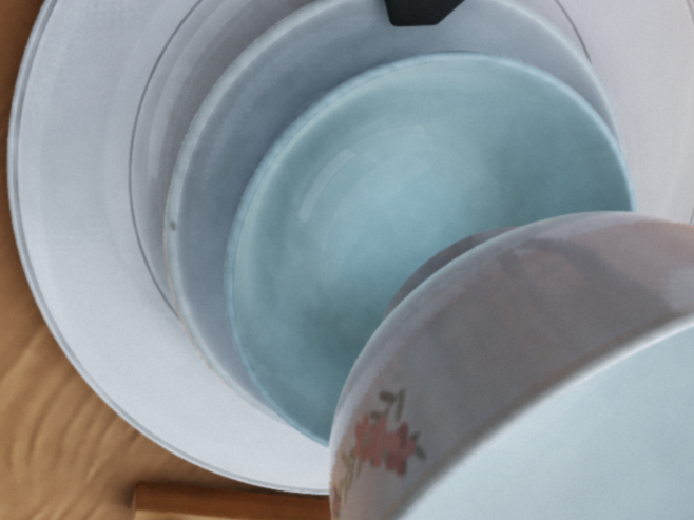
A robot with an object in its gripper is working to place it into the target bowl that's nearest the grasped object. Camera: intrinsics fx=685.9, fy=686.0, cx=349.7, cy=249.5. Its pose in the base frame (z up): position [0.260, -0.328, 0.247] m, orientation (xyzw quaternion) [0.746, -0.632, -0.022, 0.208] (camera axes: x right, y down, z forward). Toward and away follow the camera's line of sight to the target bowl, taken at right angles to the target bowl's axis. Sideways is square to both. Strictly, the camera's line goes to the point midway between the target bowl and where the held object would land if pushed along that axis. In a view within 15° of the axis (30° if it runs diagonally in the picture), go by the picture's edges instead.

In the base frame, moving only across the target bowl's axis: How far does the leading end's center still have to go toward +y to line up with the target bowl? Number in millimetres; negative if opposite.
3
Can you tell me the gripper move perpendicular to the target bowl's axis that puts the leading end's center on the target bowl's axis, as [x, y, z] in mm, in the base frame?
[3.0, 3.4, 0.0]
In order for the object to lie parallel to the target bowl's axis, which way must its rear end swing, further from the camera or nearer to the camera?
Nearer
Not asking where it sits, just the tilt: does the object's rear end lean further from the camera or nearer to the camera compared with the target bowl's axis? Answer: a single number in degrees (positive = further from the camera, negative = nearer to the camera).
22
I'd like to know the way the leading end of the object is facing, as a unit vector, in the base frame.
[0.32, 0.23, -0.92]
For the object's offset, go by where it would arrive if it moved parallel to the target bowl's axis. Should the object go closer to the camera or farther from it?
Closer
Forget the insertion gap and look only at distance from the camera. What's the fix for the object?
Move it toward the camera.
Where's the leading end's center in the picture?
(470, 305)
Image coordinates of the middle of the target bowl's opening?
(444, 275)
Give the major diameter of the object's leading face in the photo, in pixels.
205 px
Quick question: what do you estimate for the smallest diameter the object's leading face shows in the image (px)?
115 px
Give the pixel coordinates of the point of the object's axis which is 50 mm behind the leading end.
(590, 473)
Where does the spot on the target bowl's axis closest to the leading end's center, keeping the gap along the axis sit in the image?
(461, 292)
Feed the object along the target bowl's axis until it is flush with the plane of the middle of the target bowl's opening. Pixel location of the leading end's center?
(453, 287)
